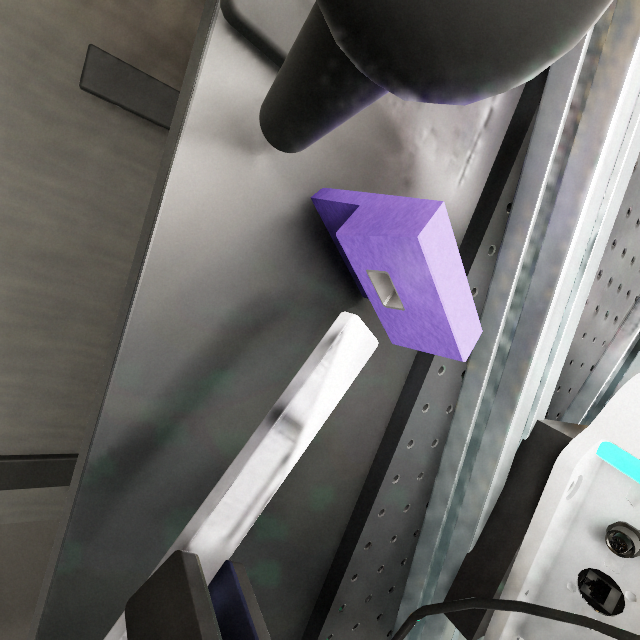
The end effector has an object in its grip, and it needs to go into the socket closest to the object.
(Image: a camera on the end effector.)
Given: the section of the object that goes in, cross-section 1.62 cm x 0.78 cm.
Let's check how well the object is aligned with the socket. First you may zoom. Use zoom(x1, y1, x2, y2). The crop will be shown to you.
zoom(220, 250, 470, 500)
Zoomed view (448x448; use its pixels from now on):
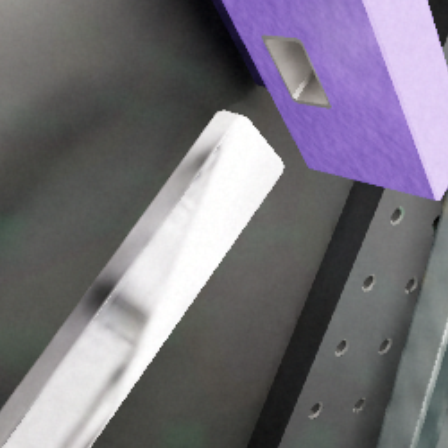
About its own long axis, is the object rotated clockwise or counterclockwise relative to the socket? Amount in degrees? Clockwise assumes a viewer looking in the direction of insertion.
Counterclockwise, 8°
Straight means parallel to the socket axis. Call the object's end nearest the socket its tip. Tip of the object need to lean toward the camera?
No
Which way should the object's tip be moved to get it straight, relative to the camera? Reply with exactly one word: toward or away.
away
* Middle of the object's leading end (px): [255, 133]
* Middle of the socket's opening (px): [297, 72]
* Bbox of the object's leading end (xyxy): [219, 105, 290, 161]
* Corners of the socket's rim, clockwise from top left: [263, 38], [300, 42], [329, 105], [293, 99]
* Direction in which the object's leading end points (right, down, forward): [0.59, -0.79, 0.19]
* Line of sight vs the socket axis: 58°
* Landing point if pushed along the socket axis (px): [298, 74]
